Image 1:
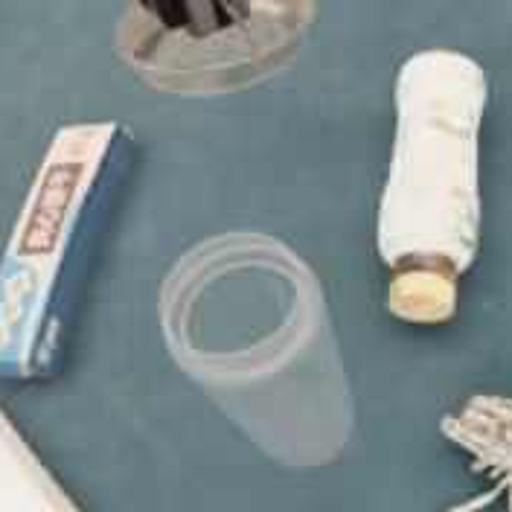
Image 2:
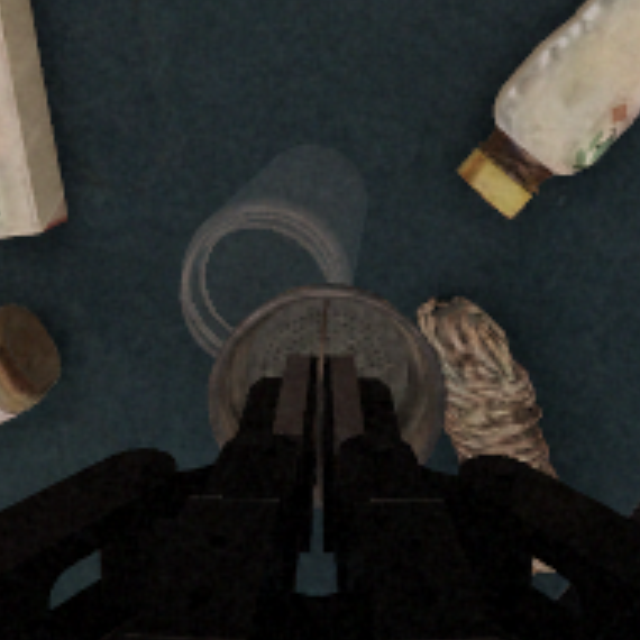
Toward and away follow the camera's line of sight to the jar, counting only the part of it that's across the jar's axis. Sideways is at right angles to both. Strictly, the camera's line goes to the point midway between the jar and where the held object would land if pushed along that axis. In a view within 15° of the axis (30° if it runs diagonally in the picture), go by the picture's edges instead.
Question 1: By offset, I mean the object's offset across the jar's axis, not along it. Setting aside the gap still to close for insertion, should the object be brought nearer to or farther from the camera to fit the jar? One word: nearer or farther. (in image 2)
farther

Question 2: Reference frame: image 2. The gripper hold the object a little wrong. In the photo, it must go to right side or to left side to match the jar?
Left side

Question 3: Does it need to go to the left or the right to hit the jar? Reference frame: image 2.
left

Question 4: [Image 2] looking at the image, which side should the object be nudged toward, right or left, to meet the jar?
left

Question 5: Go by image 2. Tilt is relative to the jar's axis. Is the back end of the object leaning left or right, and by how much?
Right, 5°
